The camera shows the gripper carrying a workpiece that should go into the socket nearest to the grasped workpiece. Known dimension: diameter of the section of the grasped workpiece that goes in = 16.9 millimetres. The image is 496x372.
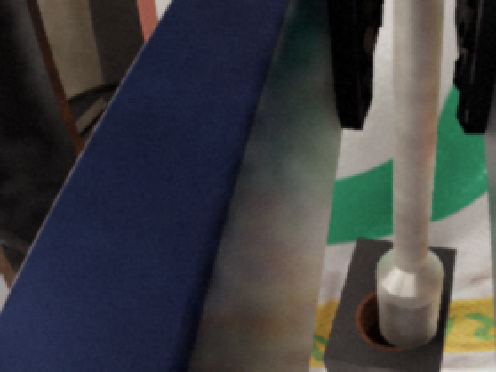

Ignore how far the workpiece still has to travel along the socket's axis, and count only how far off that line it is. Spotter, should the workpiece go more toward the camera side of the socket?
No
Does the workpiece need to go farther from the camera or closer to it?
Farther from the camera, by 3.2 mm.
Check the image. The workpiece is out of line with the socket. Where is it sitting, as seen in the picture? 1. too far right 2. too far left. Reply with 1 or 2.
1
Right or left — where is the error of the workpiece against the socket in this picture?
Right
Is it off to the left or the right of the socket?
right
